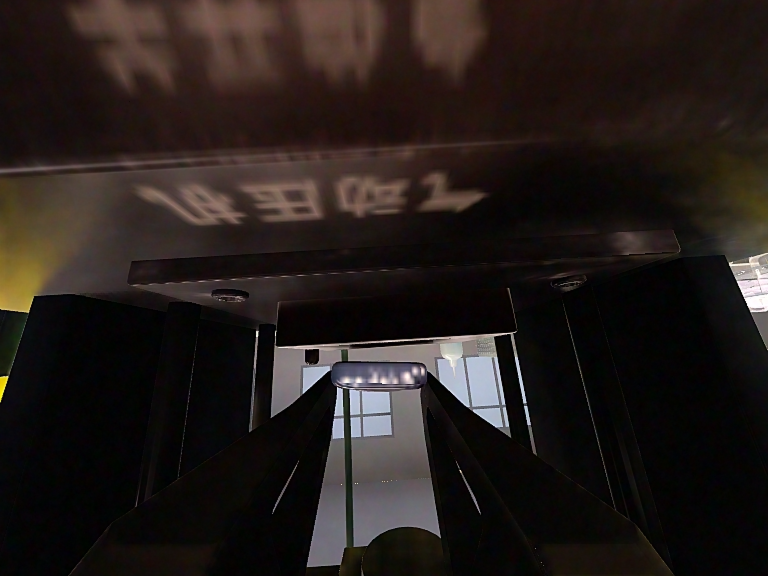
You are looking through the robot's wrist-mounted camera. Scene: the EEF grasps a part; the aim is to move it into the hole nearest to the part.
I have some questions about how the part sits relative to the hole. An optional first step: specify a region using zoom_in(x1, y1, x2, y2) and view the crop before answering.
zoom_in(270, 180, 540, 450)
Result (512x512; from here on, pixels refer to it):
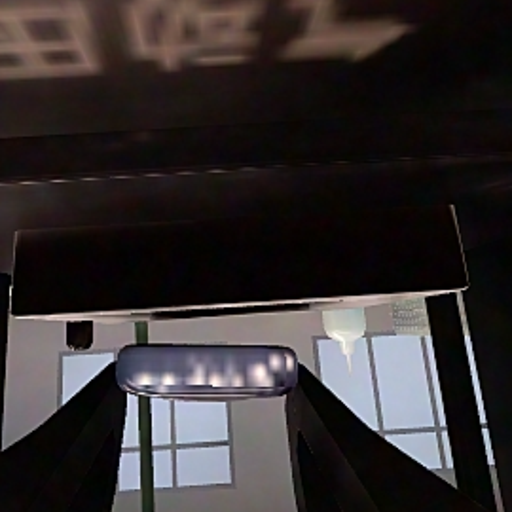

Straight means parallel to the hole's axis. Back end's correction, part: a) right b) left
a

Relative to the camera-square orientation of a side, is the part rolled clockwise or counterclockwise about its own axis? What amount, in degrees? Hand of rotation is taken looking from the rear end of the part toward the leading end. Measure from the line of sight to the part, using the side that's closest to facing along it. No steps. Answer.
clockwise, 2 degrees

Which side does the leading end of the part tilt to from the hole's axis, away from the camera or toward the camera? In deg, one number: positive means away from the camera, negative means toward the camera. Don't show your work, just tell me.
+4

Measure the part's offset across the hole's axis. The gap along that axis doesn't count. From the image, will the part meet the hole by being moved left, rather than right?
No

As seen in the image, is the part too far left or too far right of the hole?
Too far left
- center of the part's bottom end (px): [206, 348]
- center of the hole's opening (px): [234, 311]
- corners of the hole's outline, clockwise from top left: [116, 314], [360, 299], [310, 310], [153, 320]
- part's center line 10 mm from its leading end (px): [205, 392]
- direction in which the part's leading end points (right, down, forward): [0.01, -0.95, 0.33]
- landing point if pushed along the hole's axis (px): [204, 313]
